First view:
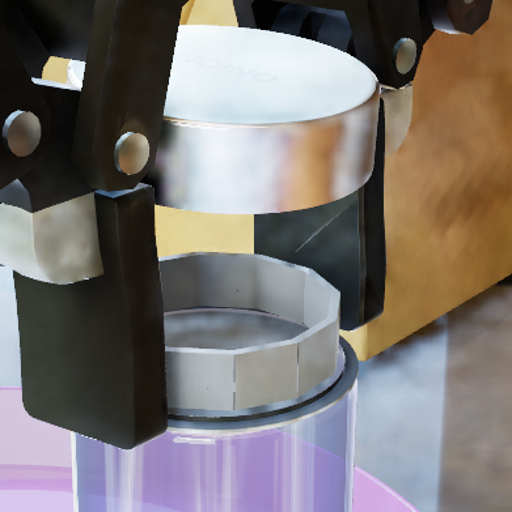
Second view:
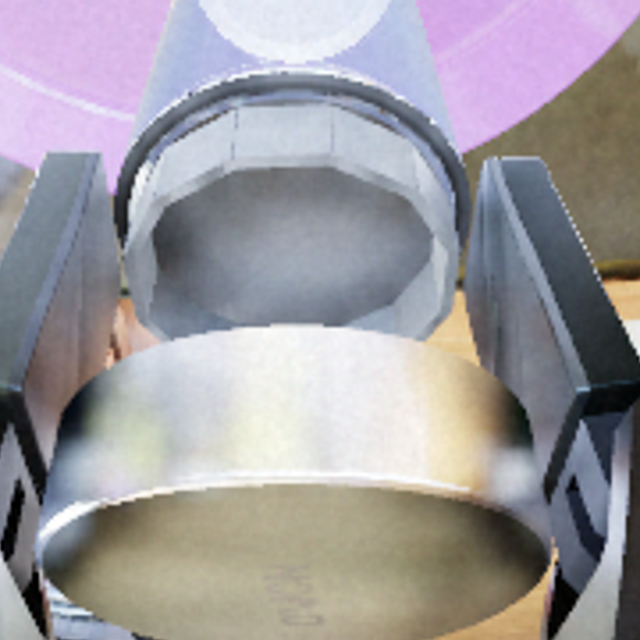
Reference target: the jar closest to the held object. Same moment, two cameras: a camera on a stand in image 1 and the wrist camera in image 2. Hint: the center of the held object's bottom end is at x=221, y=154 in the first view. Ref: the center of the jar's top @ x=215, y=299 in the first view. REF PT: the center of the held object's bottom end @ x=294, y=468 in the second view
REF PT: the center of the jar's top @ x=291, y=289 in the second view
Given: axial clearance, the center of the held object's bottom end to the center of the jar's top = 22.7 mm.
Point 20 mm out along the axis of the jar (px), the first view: x=215, y=171
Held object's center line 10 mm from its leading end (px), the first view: x=224, y=88
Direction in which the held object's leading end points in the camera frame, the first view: [-0.10, 0.90, 0.43]
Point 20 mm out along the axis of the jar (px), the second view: x=290, y=440
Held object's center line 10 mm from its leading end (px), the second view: x=294, y=567
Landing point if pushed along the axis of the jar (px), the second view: x=295, y=294
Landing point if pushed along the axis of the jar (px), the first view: x=220, y=300

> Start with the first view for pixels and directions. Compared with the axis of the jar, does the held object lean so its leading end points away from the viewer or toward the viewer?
Away

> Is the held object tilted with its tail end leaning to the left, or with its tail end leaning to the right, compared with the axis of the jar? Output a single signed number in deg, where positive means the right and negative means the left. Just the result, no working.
2.5

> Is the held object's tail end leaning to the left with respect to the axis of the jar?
No
